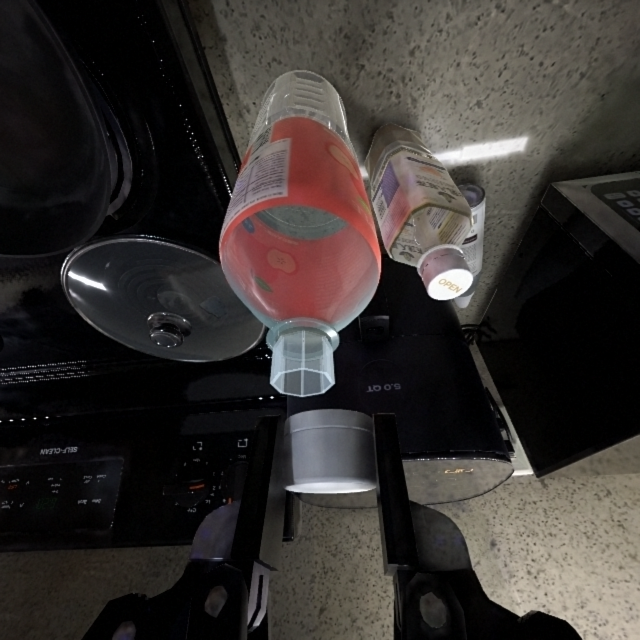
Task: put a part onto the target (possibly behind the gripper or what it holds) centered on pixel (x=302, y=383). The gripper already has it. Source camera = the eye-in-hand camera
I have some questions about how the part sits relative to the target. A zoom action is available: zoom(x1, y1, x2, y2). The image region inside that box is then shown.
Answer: zoom(210, 290, 410, 490)
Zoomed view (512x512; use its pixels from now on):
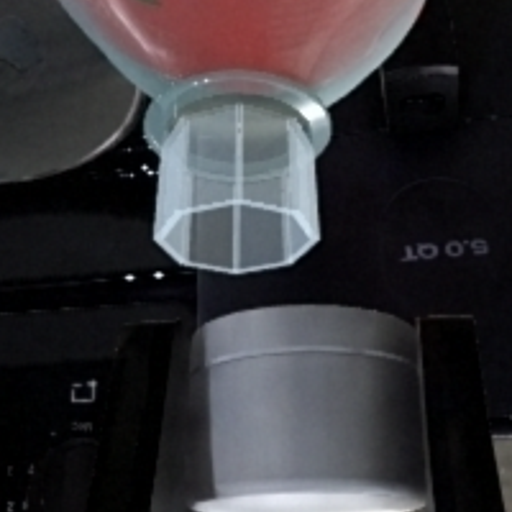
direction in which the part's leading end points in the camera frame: [-0.01, -0.81, 0.59]
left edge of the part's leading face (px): (192, 341)
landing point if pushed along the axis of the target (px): (299, 226)

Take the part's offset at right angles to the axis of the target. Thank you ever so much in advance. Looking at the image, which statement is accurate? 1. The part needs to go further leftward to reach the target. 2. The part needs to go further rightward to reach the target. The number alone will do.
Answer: 1

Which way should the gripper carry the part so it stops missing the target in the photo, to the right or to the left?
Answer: It should carry it to the left.
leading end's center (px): (304, 340)
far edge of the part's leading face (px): (301, 370)
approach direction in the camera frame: [-0.03, -0.78, 0.62]

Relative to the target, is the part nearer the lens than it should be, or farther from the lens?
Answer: Nearer

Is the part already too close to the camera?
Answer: Yes
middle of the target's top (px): (236, 239)
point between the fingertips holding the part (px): (301, 348)
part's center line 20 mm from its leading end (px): (310, 507)

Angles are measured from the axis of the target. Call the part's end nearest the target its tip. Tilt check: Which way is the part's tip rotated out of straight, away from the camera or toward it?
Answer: The tip is rotated 2.5° toward the camera.
